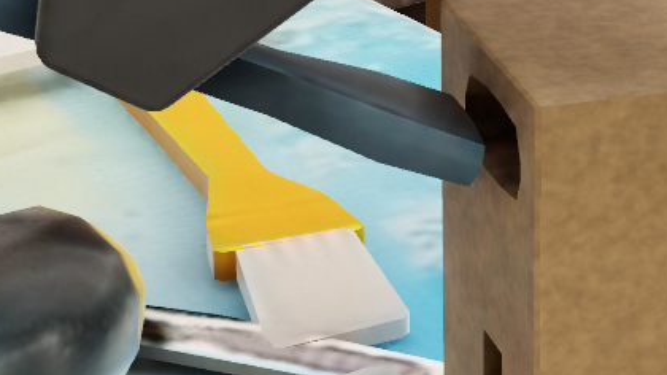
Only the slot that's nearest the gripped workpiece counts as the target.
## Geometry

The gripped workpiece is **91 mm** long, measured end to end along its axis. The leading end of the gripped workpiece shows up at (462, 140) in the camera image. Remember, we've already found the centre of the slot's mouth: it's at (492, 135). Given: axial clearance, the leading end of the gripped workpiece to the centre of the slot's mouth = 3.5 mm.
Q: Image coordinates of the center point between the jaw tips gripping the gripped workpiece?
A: (77, 59)
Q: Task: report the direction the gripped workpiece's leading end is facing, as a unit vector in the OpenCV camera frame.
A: [0.88, 0.25, 0.40]
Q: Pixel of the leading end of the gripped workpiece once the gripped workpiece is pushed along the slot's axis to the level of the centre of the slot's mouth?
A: (493, 136)
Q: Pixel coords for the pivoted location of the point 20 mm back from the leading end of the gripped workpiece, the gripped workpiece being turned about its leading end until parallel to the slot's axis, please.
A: (282, 161)
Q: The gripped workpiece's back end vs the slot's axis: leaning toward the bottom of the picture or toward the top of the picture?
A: up
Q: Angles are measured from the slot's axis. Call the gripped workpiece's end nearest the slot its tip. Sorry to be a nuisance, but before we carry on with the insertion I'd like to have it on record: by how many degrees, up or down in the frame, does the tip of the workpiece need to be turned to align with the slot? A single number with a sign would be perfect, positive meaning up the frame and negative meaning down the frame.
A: +20.8°
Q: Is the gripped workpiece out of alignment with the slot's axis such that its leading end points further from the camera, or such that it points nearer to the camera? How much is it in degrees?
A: 4.4° further
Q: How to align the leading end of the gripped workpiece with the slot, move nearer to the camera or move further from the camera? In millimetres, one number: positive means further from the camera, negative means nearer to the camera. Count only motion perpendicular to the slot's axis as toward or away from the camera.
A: +0.4
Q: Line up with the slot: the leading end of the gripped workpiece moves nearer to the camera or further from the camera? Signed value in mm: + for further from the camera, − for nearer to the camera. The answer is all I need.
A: +0.4
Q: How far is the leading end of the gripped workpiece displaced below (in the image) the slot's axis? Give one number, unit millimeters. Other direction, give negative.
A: +0.2
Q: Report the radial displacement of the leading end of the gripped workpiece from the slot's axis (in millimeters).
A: 0.4
